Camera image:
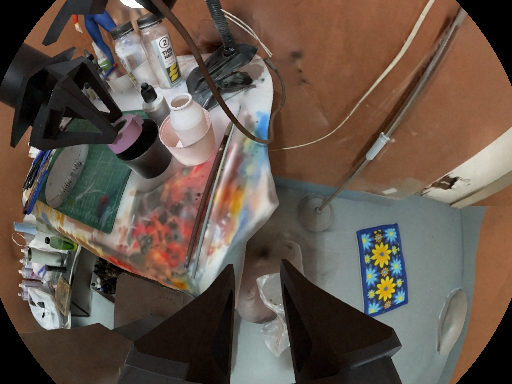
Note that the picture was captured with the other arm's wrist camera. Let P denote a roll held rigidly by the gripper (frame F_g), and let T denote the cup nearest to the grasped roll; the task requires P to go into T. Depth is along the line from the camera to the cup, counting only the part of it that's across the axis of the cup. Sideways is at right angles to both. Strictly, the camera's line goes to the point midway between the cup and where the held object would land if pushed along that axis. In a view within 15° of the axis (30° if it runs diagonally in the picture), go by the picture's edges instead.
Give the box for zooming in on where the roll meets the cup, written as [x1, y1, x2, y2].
[90, 90, 210, 210]
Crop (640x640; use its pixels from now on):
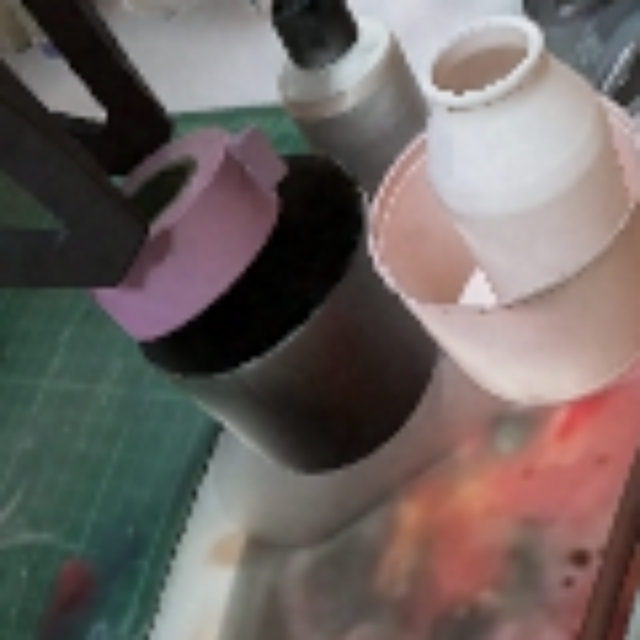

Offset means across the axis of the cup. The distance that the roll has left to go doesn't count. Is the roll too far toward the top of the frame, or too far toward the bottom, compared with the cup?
Too far toward the bottom

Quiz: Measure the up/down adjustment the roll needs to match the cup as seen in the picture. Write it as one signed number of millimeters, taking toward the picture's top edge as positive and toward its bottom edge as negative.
+7.1 mm

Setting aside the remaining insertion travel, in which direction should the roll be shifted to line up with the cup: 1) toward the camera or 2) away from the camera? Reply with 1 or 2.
2

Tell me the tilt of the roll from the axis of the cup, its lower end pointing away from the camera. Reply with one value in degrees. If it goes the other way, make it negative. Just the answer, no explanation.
-14

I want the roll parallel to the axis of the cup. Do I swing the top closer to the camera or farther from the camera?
Closer

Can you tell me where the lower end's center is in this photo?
[200, 258]

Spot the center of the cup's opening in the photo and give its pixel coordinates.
[242, 258]

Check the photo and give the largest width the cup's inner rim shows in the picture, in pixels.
268

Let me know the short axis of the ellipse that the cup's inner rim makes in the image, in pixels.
160

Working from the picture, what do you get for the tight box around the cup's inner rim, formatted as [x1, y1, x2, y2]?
[137, 154, 358, 377]

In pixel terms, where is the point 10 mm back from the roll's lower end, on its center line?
[172, 226]

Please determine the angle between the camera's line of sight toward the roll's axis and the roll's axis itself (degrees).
67

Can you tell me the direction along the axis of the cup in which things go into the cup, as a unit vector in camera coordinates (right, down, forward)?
[0.01, 0.36, 0.93]

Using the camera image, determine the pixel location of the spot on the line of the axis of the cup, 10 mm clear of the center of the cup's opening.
[221, 233]

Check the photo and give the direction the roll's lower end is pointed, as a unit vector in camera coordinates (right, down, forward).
[0.19, 0.49, 0.85]

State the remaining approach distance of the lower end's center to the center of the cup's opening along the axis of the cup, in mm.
21.7 mm

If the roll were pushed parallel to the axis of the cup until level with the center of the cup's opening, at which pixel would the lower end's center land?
[249, 314]
